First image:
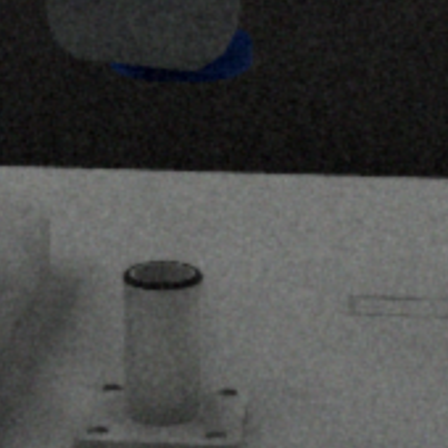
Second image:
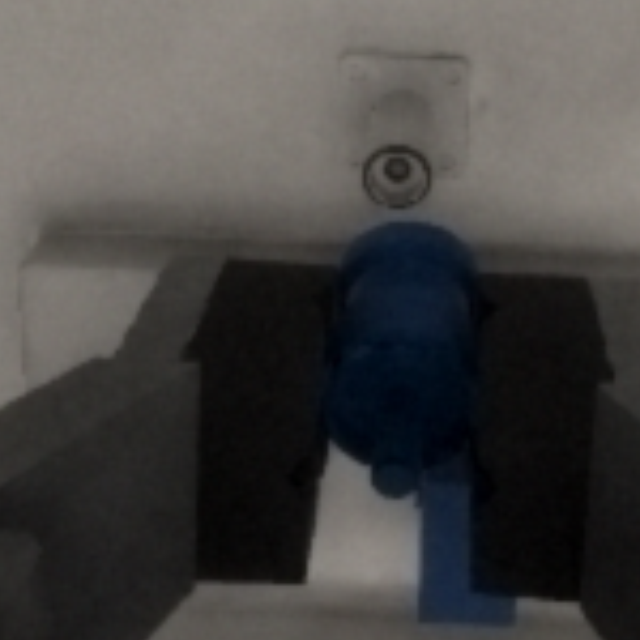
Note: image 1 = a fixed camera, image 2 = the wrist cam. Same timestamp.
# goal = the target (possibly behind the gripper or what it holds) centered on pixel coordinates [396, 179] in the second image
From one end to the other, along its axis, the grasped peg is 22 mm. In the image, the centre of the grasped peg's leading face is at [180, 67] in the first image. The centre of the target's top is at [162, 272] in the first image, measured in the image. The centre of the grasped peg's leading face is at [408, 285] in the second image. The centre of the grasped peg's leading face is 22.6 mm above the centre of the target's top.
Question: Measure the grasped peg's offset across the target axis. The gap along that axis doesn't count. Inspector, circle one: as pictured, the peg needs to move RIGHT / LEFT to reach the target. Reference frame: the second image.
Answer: Left
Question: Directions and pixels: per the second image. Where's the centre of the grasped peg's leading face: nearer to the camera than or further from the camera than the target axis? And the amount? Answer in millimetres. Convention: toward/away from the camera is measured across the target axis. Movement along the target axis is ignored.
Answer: 2.2 mm nearer
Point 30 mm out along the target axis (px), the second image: [379, 359]
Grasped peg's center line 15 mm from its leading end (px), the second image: [399, 404]
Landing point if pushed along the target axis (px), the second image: [415, 163]
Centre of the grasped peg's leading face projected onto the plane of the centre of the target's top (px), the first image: [180, 279]
